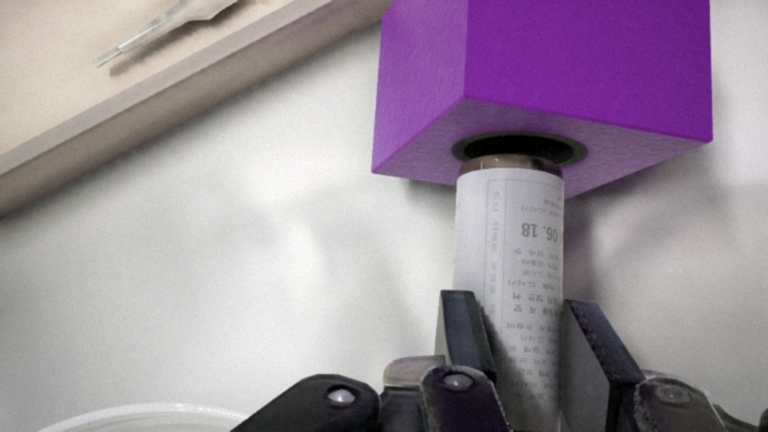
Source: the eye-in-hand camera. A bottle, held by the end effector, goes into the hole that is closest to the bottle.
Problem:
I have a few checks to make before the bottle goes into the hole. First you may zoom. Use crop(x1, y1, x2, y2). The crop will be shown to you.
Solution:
crop(220, 2, 650, 432)
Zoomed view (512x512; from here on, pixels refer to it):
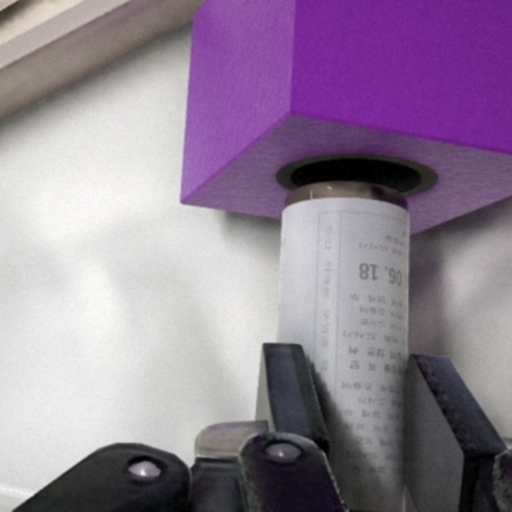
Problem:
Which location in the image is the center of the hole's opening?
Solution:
(355, 179)
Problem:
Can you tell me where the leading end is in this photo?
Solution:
(345, 197)
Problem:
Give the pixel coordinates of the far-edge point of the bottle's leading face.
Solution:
(345, 213)
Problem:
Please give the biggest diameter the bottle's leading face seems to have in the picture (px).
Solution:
123 px
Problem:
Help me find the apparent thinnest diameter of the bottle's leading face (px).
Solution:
35 px
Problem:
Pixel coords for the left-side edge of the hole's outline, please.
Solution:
(290, 178)
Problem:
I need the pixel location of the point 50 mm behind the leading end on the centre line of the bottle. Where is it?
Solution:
(338, 462)
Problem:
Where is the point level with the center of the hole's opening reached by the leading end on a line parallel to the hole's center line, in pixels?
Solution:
(346, 179)
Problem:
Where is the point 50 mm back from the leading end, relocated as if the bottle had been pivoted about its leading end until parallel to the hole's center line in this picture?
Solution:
(336, 462)
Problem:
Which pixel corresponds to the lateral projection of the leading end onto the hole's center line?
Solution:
(354, 197)
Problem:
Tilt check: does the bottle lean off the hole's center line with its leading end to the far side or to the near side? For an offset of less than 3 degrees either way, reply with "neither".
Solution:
neither
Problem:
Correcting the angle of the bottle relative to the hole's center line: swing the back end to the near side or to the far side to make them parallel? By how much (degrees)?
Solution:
far side, 1 degree
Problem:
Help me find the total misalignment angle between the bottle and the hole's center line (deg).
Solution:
1 degree
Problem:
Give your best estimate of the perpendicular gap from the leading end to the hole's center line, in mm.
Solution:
1.8 mm
